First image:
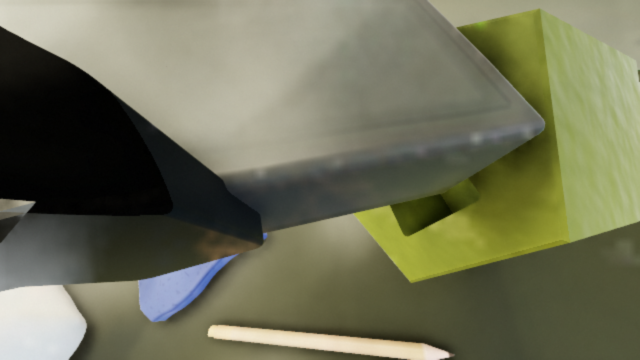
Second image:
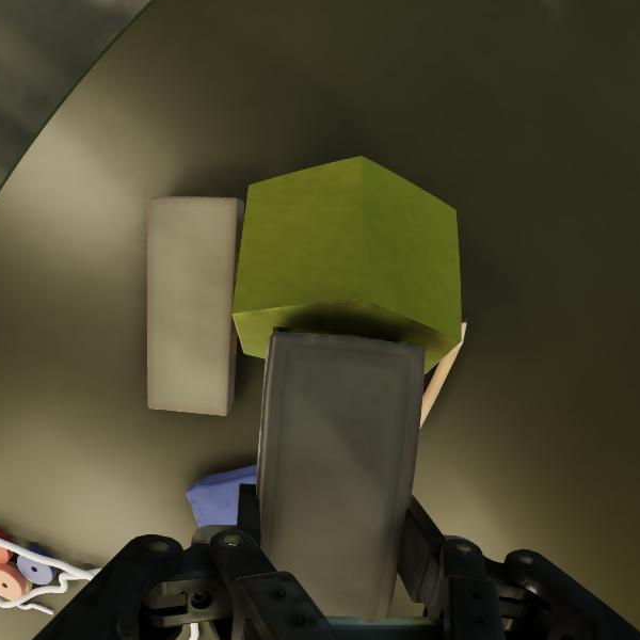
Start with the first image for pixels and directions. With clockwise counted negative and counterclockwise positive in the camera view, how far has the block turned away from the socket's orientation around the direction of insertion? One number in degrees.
-6°
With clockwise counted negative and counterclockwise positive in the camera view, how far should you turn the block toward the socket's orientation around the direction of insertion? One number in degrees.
+6°
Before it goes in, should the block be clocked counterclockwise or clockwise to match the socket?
counterclockwise
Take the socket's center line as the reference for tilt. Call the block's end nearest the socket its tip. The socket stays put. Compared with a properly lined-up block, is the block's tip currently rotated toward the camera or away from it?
The tip is rotated 8° toward the camera.
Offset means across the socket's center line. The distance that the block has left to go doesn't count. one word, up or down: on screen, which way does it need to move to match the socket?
down
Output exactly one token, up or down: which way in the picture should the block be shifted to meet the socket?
down
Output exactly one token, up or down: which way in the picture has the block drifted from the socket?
up
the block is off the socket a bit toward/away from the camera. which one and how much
toward, 14.2 mm
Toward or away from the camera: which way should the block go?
Away from the camera
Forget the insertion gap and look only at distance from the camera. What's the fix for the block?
Move it away from the camera.
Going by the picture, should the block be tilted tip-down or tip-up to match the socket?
tip-down
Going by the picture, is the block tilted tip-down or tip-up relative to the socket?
tip-up
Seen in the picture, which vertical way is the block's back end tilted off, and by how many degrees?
Down, 11°
